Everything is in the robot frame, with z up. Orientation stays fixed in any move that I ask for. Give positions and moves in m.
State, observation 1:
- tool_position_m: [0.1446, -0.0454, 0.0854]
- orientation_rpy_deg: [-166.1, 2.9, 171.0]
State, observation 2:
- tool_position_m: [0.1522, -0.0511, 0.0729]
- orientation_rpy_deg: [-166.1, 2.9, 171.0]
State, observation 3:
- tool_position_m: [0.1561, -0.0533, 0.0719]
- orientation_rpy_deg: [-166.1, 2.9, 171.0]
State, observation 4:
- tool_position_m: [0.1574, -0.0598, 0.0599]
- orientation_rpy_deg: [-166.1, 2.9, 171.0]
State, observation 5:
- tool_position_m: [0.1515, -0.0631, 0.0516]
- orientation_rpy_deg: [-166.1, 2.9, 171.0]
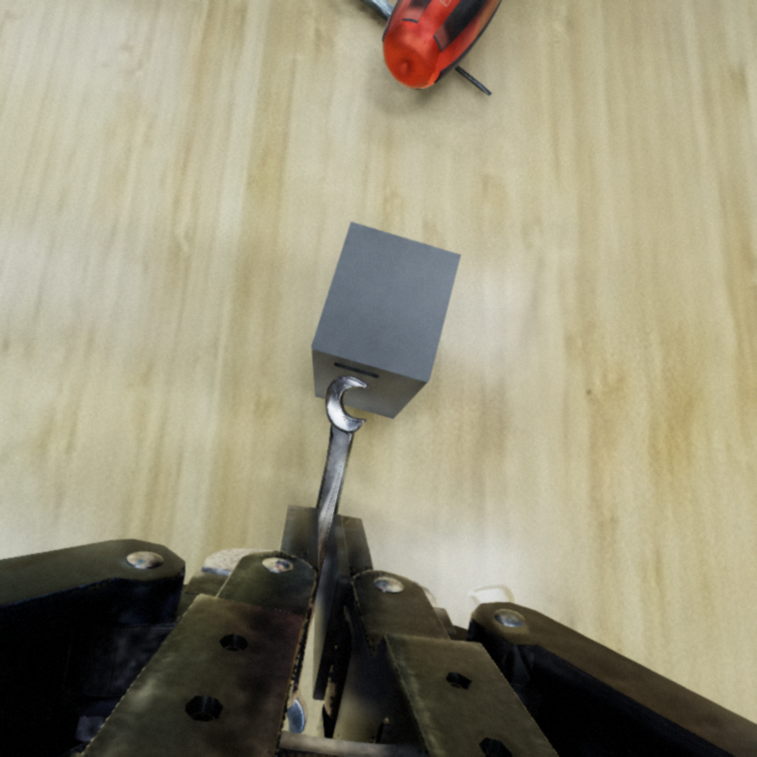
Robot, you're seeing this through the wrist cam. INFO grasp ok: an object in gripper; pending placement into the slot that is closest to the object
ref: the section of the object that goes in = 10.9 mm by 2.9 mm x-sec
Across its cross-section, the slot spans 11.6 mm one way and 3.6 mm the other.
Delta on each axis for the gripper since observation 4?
[-0.0059, -0.0033, -0.0083]
